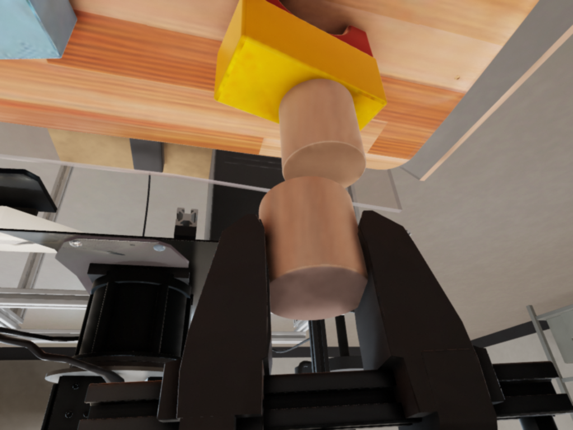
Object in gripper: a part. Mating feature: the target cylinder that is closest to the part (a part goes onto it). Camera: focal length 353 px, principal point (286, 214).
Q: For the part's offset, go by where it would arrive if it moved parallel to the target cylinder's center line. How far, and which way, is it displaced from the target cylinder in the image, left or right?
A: 7.6 mm left
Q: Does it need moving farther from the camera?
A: Yes.
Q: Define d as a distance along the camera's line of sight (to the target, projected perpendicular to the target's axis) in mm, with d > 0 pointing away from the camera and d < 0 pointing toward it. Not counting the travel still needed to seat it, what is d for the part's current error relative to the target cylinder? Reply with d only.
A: -2.2
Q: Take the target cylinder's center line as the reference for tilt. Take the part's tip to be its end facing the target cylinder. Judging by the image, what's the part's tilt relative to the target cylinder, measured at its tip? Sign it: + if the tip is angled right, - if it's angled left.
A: -1.6°
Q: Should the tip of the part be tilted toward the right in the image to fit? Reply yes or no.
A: yes
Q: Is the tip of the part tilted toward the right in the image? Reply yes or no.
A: no
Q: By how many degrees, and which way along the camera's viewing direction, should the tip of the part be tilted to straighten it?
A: 9.6° toward the camera
